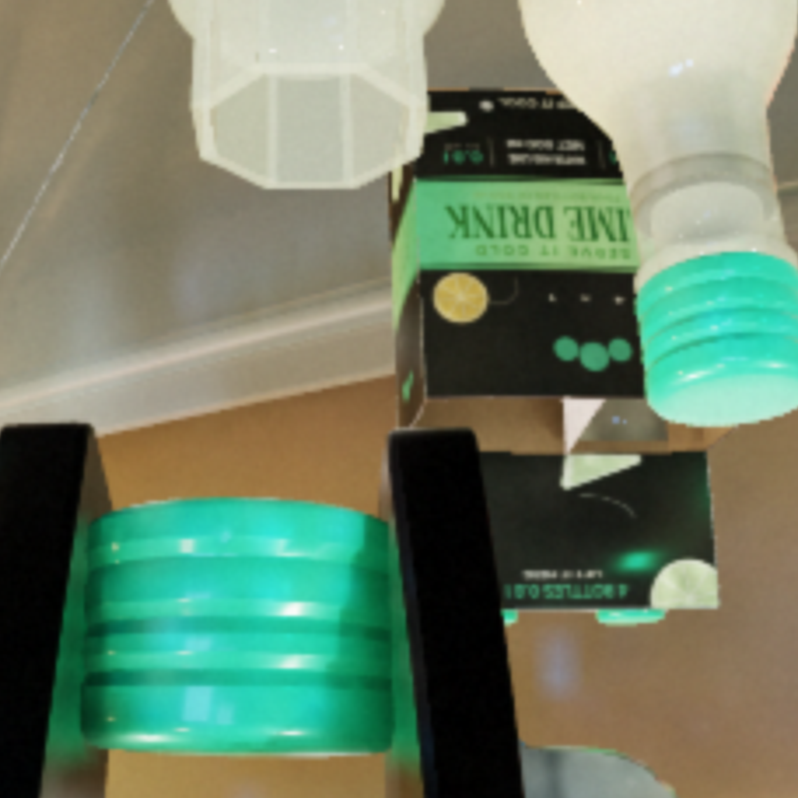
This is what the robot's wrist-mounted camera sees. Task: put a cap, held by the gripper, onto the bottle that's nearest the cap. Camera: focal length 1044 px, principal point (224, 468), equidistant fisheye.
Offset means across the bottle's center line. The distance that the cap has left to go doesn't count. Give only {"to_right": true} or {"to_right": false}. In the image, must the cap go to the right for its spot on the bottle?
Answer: {"to_right": true}
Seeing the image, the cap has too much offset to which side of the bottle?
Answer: The left
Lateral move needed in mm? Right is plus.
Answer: 5 mm
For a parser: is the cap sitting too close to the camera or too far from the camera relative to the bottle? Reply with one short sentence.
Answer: It is too far from the camera.
